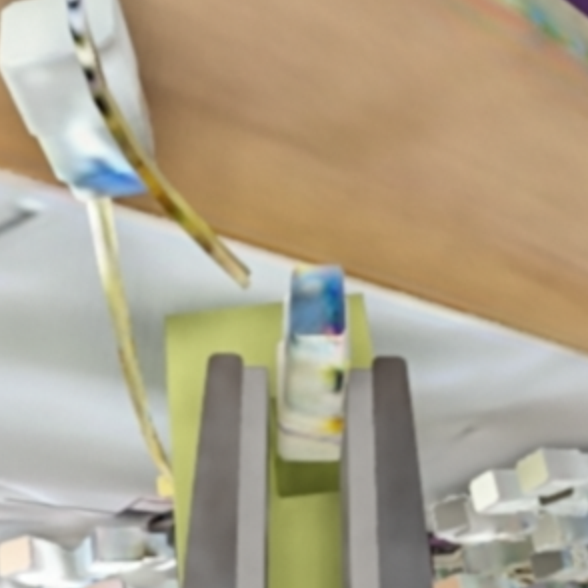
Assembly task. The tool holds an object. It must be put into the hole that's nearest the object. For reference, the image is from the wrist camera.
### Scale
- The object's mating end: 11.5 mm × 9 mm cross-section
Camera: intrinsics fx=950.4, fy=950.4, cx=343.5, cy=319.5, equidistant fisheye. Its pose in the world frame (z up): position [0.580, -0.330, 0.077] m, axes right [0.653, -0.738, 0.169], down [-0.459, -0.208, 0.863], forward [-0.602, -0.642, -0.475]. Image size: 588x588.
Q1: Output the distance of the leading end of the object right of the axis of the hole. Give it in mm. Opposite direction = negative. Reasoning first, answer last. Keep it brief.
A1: Leading end at [309, 424], hole at [312, 442]
Gap along the axis ≈ 6.8 mm
Pushed straight in, it lands at [311, 442]
Its miss has a component of 0.8 px left
Scale that way ≈ 6.88 px/mm
Offset = 0.8 / 6.88 = 0.1 mm
Answer: -0.1

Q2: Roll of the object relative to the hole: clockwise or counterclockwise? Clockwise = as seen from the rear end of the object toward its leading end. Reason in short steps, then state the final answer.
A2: Across its leading end, its midline runs from [277, 424] to [342, 424]
Matched to the hole, that would run from [277, 427] to [341, 421]
So it's rolled about 5° clockwise
Answer: clockwise

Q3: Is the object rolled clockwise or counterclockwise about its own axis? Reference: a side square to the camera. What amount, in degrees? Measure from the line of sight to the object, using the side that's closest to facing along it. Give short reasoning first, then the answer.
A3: Across its leading end, its midline runs from [277, 424] to [342, 424]
Square to the camera, that would run from [277, 422] to [342, 426]
So it's rolled about 5° counterclockwise
Answer: 5° counterclockwise

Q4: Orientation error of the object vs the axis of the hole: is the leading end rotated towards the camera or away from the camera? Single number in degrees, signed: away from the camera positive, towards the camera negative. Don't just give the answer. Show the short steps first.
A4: If it were straight, the object would be seen about 23° from end-on
It's seen about 27° from end-on
Its rear end leans 27 - 23 = 4° away from the camera, so its leading end points towards the camera
Answer: -4

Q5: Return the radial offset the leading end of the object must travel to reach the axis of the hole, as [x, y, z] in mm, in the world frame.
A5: [0.1, -0.1, 0.0]

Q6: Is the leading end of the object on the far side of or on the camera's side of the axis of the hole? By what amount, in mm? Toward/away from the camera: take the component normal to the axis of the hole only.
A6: 0.0 mm

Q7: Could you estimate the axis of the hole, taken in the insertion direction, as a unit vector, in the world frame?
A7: [-0.74, -0.67, 0.00]

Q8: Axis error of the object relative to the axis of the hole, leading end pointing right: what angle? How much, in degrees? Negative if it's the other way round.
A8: -4

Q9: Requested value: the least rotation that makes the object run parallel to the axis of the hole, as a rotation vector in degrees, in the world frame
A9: [3, -3, 5]
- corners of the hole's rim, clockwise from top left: [261, 398], [350, 387], [365, 488], [271, 499]
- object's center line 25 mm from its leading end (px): [316, 326]
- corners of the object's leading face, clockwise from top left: [277, 388], [340, 388], [343, 462], [277, 462]
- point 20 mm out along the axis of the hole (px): [306, 384]
